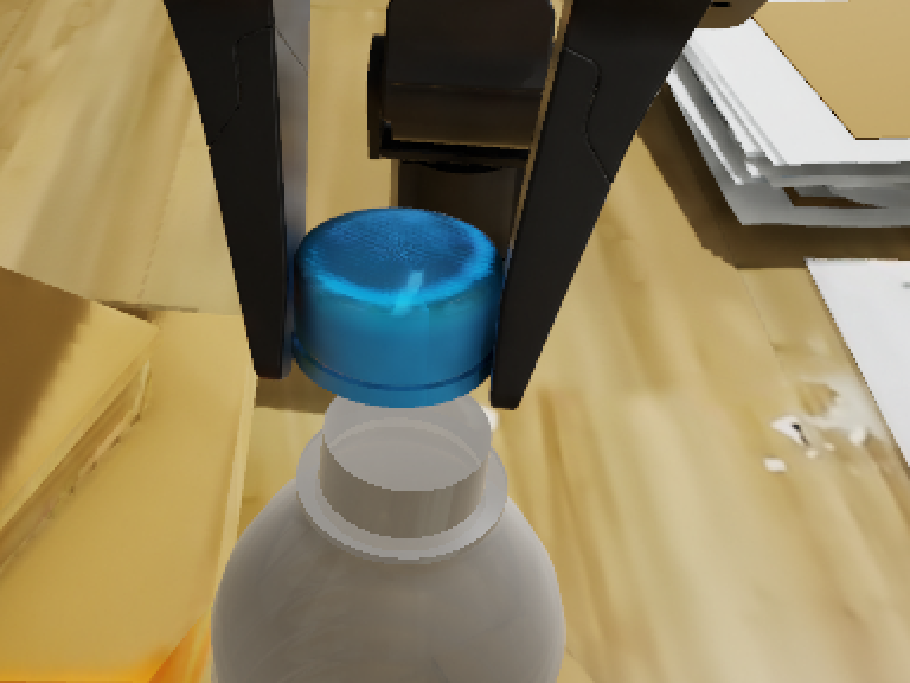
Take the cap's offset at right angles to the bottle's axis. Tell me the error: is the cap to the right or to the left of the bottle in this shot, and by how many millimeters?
To the left, 2.6 millimeters
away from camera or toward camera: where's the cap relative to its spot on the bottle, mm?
away from camera, 5.5 mm
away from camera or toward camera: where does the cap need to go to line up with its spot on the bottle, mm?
toward camera, 5.5 mm
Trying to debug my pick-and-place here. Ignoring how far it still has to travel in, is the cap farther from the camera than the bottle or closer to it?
Farther
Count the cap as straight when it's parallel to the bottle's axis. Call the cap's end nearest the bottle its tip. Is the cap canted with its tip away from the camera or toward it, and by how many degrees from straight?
Tip toward the camera, 5°
